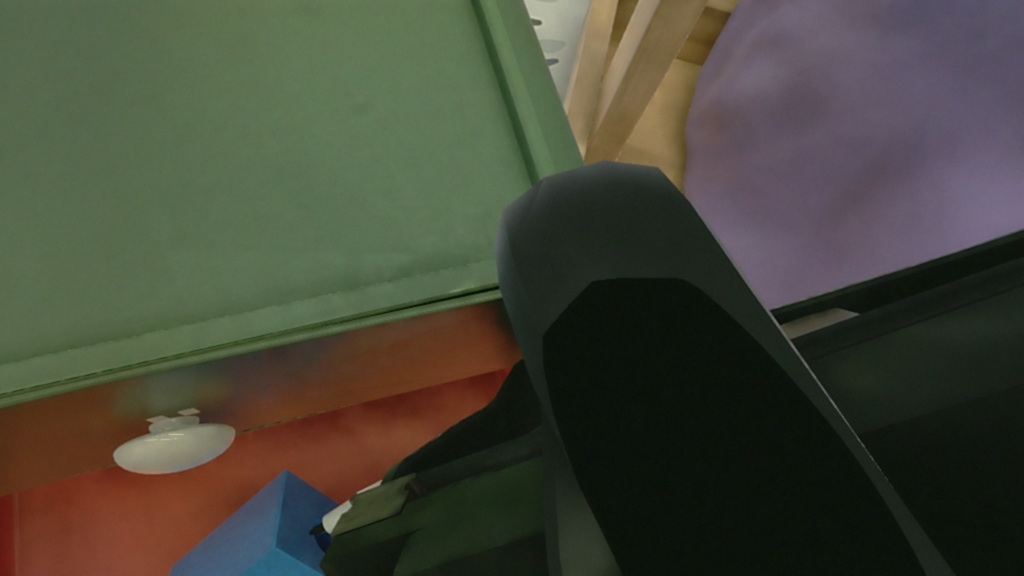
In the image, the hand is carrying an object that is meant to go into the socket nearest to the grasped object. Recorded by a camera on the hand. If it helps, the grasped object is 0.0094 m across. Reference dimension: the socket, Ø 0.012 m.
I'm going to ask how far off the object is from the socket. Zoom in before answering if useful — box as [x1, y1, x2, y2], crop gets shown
[180, 396, 360, 576]
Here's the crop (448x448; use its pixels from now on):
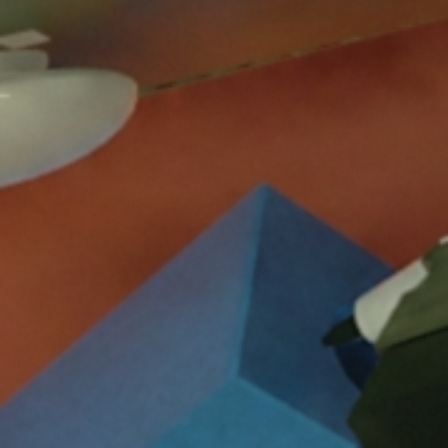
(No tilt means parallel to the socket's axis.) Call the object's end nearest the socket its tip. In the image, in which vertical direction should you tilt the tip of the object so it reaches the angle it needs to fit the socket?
Down
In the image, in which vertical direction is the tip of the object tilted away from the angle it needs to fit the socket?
Up
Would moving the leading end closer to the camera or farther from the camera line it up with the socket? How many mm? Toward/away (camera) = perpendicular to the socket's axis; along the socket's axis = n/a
farther, 9 mm
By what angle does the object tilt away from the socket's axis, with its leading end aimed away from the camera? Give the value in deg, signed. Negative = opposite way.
-2.7
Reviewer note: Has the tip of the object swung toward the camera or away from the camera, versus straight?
The tip has swung 2.7° toward the camera.
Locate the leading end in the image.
(324, 342)
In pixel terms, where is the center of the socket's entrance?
(375, 355)
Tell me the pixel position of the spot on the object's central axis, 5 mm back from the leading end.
(368, 319)
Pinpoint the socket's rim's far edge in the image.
(400, 334)
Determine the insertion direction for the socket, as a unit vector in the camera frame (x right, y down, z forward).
[-0.76, 0.65, 0.10]
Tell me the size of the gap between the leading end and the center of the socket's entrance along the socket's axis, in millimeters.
2 mm
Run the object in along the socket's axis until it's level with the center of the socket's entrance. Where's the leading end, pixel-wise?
(307, 356)
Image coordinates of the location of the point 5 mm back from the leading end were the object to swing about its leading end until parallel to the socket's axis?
(361, 310)
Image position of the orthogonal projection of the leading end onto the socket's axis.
(391, 342)
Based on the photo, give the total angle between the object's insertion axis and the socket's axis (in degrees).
12.9 deg
